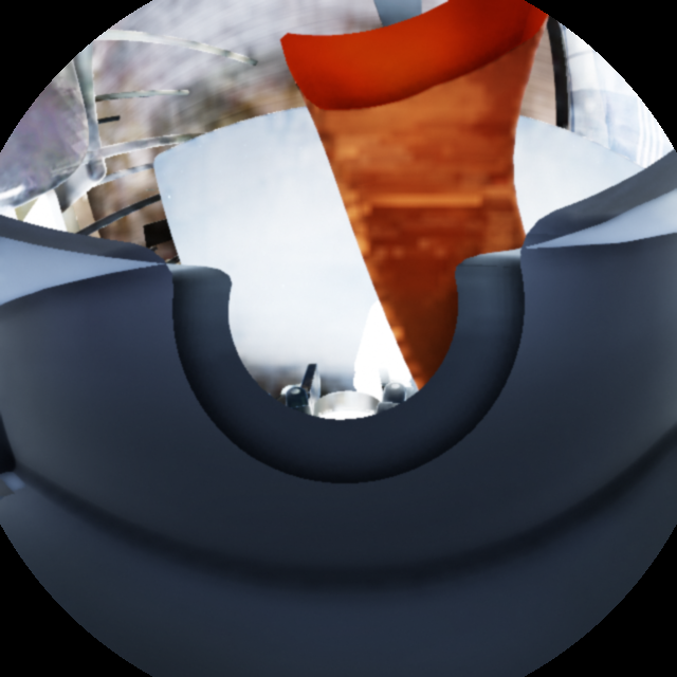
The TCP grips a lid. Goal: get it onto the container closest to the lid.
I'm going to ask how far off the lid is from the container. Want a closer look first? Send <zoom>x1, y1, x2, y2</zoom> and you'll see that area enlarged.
<zoom>270, 310, 450, 490</zoom>
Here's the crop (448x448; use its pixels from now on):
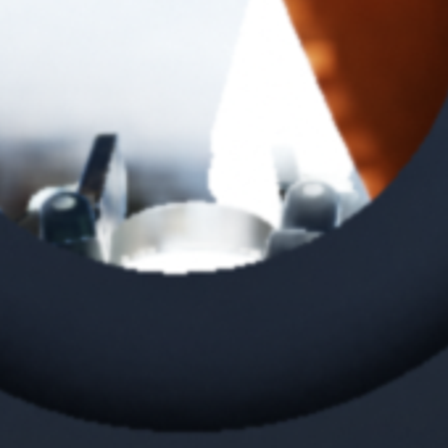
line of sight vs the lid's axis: 61°
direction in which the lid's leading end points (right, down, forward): [0.01, -0.71, 0.70]
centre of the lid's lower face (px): (194, 248)
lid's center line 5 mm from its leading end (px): (194, 265)
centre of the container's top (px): (276, 188)
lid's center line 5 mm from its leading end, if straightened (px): (189, 264)
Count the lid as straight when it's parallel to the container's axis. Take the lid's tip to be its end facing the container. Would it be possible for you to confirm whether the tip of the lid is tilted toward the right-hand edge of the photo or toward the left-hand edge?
It is tilted toward the left-hand edge.
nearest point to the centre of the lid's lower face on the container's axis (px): (260, 264)
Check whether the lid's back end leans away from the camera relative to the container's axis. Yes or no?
yes
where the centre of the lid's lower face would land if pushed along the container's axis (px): (215, 174)
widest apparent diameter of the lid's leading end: 173 px
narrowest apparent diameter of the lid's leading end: 85 px
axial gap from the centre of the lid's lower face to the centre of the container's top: 25.7 mm
